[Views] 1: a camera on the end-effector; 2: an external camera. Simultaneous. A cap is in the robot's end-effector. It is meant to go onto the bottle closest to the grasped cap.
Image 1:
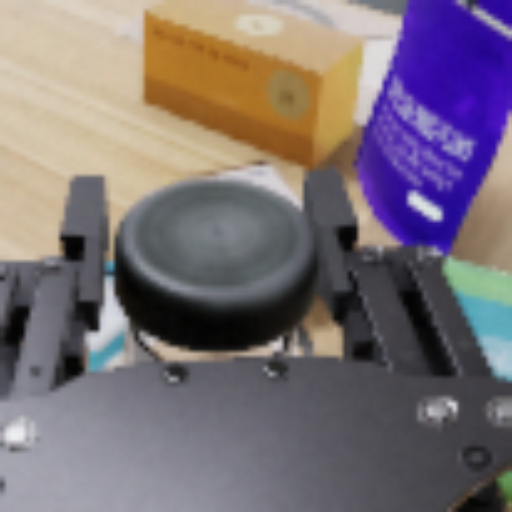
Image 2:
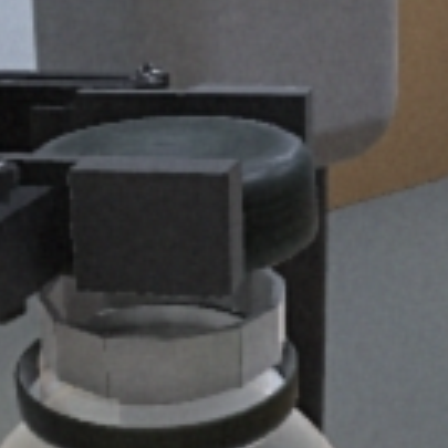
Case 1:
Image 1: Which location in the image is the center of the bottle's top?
[213, 315]

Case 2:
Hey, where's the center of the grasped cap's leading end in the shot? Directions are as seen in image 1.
[214, 280]

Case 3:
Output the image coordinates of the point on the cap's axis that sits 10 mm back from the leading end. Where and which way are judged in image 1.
[217, 243]

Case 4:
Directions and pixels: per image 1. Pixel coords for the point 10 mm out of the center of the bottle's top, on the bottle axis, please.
[216, 279]

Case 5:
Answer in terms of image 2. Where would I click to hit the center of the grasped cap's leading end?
[170, 233]

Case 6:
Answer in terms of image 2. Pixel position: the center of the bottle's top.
[161, 288]

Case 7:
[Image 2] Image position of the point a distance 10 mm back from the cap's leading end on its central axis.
[165, 165]

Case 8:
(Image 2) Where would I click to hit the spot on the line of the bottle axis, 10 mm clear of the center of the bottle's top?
[158, 222]

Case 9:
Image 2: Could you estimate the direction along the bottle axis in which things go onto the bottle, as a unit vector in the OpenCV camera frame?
[0.04, 0.95, 0.30]

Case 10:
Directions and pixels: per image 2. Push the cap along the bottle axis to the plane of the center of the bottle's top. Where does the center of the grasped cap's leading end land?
[172, 289]

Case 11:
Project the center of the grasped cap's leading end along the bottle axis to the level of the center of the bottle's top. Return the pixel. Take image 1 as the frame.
[212, 309]

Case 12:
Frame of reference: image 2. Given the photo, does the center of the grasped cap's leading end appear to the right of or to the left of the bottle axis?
Right

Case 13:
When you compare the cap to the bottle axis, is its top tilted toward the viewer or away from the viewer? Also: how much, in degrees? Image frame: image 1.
Toward, 1.6 degrees
